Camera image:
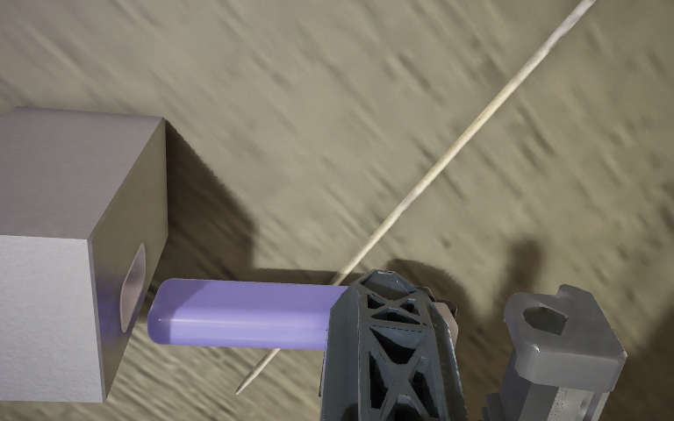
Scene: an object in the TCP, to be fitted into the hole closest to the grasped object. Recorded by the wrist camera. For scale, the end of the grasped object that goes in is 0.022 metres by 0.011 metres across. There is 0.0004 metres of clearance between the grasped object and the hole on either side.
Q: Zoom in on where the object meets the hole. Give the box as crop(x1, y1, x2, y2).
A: crop(30, 101, 350, 421)
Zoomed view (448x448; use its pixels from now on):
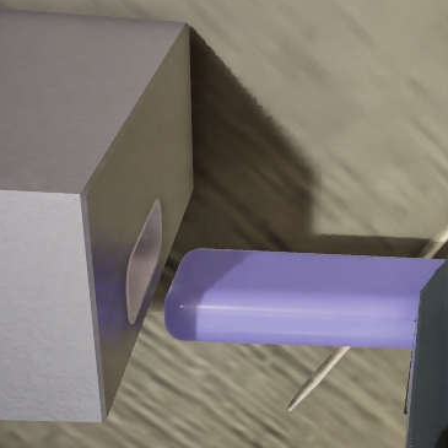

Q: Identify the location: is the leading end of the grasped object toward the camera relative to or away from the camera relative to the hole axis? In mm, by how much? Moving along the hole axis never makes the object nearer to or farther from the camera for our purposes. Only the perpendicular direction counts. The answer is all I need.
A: away, 13.0 mm

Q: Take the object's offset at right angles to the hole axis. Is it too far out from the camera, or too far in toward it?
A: Too far out from the camera, 13.0 mm.

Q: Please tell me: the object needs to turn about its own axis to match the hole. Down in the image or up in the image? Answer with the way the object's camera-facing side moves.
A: down

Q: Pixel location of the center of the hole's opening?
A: (145, 258)

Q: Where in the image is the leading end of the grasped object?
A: (172, 292)

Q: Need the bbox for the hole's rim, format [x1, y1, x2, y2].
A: [128, 206, 160, 315]

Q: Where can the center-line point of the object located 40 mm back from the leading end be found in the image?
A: (381, 300)

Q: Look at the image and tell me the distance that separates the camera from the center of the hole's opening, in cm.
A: 15.6 cm

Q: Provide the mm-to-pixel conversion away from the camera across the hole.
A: 1.3

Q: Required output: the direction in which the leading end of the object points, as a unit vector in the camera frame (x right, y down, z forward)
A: [-0.99, -0.06, -0.11]

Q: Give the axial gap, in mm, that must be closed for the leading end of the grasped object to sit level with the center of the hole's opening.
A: 2.7 mm

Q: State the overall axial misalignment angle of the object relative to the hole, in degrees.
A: 0°
